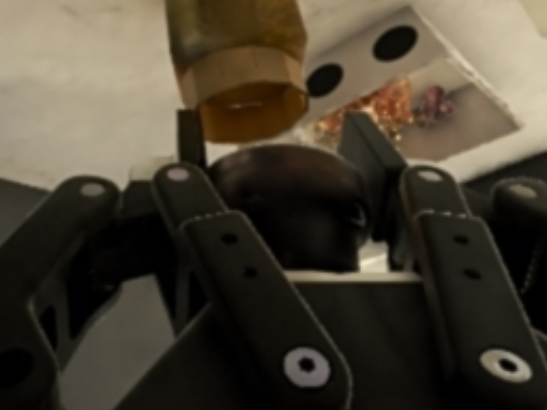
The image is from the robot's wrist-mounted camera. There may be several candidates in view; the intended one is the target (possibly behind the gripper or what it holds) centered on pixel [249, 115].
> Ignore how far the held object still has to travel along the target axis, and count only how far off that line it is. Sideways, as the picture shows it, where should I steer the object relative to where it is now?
Further left

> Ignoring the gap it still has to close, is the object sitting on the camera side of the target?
Yes

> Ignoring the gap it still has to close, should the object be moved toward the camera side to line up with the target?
No

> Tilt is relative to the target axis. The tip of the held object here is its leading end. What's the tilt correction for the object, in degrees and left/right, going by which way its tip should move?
8° left

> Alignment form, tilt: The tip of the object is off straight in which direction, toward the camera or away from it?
The tip is off straight by 13° away from the camera.

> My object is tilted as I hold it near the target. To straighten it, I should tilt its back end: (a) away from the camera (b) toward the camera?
a
